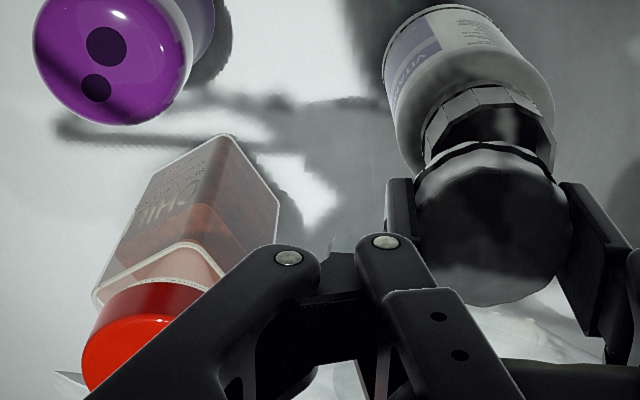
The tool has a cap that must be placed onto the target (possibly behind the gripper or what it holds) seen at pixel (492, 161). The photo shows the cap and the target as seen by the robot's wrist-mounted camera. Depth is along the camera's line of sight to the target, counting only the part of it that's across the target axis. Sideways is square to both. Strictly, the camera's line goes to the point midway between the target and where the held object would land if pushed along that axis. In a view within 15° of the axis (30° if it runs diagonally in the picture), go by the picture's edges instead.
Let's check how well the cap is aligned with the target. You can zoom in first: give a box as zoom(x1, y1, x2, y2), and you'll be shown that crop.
zoom(320, 40, 640, 360)
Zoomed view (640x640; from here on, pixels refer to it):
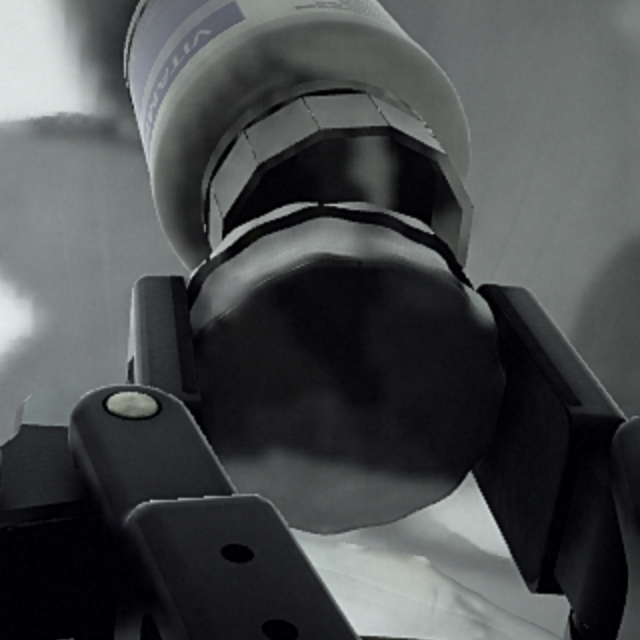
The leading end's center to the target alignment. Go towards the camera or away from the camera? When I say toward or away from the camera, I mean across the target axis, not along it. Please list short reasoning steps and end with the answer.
Leading end at (321, 345), target at (345, 243)
Gap along the axis ≈ 12.1 mm
Pushed straight on, it lands at (303, 300)
Its miss has a component of 34.9 px away from the camera
Scale that way ≈ 6.36 px/mm
Offset = 34.9 / 6.36 = 5.5 mm
=> Towards
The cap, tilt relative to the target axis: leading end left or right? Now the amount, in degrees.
Right, 1°
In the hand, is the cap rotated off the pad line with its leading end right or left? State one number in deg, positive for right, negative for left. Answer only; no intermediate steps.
-1
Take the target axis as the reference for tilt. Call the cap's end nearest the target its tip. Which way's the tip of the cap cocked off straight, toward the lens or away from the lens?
Away
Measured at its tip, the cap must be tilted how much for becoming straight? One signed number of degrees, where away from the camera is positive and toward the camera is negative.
-5°
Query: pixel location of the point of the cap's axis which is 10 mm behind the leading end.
(335, 382)
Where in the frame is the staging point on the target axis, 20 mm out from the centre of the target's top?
(383, 317)
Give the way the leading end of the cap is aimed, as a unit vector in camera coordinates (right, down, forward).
[0.06, -0.43, 0.90]
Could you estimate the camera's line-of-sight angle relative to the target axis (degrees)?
30°
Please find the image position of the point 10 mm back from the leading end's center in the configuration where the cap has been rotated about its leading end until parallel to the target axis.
(339, 387)
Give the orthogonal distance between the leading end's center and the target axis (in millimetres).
9.9 mm
